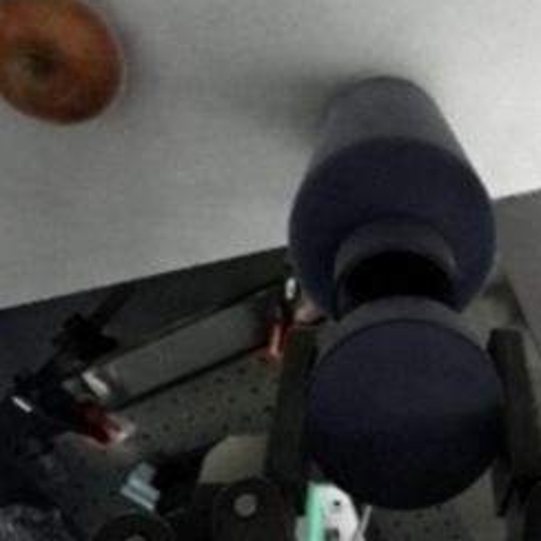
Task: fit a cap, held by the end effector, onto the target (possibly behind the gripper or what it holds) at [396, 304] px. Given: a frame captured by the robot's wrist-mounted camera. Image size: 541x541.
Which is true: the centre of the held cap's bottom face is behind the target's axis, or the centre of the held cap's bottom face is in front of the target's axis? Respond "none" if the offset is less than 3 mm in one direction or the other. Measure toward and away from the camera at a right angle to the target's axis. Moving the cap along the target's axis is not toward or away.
behind
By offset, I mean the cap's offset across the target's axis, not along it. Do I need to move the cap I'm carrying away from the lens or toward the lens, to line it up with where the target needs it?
I need to move it toward the lens.
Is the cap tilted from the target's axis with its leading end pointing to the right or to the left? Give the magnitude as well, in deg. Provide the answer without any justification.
right, 0.2°
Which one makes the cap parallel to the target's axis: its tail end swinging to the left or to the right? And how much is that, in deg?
right, 0.2°
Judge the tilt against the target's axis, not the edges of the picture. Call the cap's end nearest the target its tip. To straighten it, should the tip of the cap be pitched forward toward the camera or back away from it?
The tip should be pitched forward toward the camera.
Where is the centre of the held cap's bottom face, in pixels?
(402, 378)
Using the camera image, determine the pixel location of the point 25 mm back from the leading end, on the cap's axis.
(404, 416)
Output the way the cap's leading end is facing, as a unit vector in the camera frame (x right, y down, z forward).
[-0.03, -0.21, 0.98]
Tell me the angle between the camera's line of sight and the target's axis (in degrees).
27.3°
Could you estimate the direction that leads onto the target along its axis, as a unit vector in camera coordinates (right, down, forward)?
[-0.05, -0.47, 0.88]
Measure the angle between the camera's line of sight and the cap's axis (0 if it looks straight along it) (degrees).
18.6°
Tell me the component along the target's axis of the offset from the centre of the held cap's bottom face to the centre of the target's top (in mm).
23.8 mm
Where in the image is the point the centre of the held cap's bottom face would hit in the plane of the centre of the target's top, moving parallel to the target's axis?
(399, 330)
